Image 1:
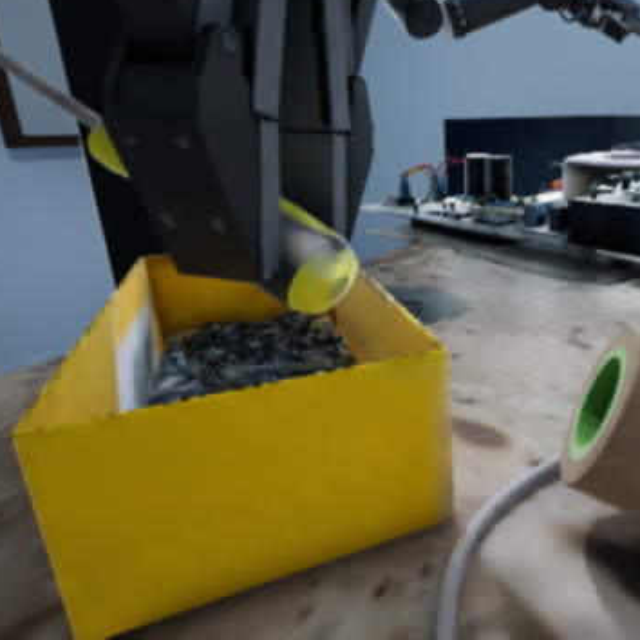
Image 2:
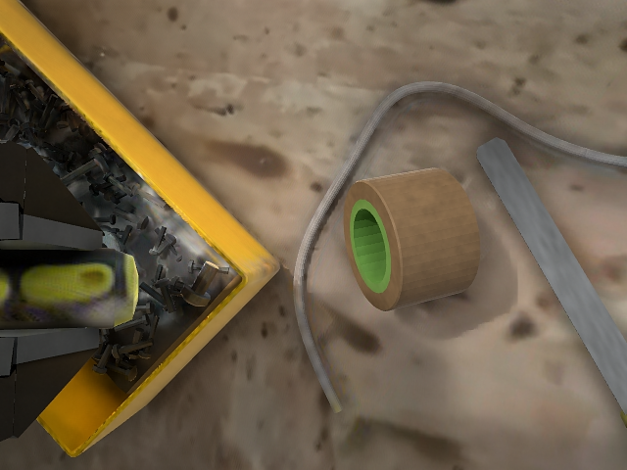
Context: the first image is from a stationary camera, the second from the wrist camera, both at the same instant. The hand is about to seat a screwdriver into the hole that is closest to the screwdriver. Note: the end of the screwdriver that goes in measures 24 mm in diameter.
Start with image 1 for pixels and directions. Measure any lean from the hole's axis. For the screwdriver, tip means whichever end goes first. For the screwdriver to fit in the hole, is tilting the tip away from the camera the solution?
Yes

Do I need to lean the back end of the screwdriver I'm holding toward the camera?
Yes.

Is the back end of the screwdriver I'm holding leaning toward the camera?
No.

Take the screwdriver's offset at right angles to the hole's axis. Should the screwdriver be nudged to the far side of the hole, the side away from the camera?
No

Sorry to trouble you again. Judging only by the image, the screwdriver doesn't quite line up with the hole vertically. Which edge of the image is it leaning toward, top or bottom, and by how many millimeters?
Bottom, 2 mm

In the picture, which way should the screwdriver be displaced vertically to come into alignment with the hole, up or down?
Up

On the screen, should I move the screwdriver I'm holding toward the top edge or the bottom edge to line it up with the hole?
top

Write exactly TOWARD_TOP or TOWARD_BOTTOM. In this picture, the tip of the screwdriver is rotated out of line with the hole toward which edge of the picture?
TOWARD_BOTTOM

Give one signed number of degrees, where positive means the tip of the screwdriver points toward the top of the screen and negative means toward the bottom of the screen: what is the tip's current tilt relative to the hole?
-9

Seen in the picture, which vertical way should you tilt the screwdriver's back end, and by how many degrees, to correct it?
Down, 9°
